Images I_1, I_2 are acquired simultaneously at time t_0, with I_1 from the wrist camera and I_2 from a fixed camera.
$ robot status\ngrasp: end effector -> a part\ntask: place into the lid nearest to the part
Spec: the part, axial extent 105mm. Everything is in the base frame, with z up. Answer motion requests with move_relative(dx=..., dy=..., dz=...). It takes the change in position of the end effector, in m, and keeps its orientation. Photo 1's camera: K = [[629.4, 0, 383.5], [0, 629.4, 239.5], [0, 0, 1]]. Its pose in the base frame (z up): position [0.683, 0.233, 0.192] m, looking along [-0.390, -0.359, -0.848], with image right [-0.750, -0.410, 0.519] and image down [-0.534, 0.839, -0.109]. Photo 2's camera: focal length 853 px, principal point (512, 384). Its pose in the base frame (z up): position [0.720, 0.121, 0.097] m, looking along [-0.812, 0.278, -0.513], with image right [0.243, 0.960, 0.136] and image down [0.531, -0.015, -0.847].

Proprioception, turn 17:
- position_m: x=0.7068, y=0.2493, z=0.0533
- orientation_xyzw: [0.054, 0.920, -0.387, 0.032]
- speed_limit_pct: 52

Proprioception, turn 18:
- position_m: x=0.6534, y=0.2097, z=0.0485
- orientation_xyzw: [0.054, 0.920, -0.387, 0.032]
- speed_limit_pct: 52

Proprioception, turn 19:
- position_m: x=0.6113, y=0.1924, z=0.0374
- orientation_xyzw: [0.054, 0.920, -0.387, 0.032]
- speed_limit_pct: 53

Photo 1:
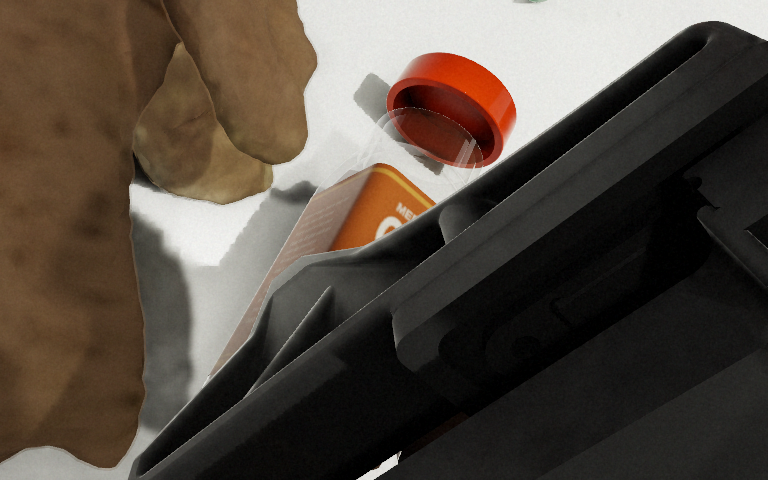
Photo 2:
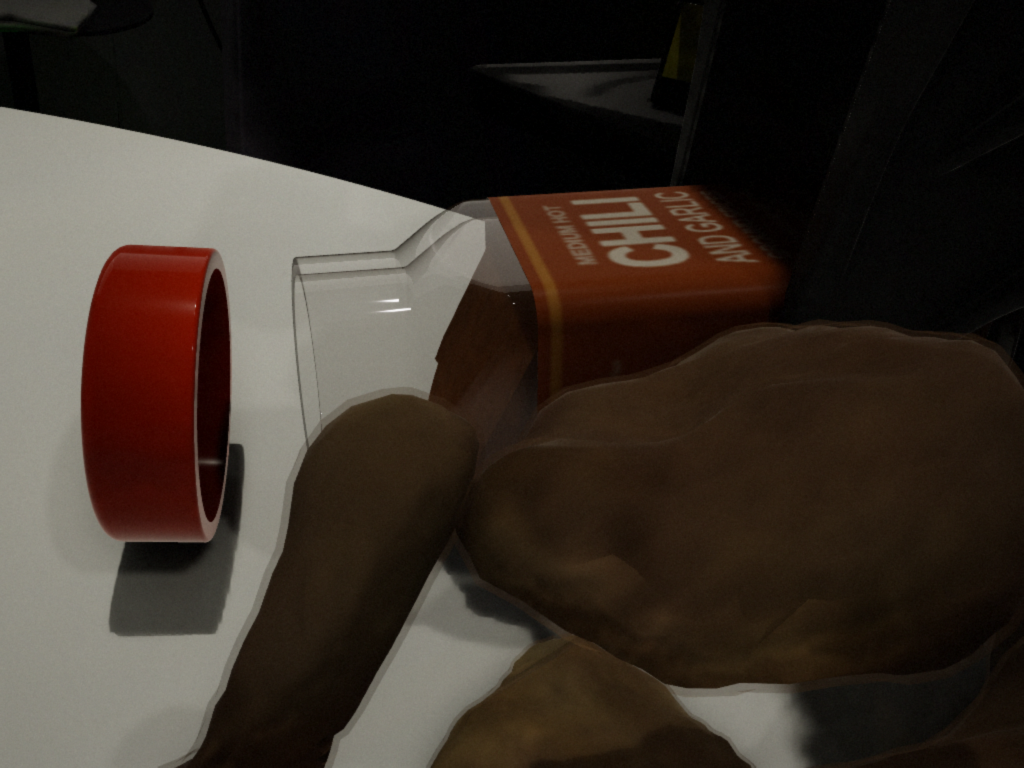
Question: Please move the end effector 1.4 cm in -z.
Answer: move_relative(dx=0.0000, dy=0.0000, dz=-0.0140)
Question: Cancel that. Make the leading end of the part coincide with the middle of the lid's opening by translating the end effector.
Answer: move_relative(dx=-0.0028, dy=-0.0137, dz=-0.0037)
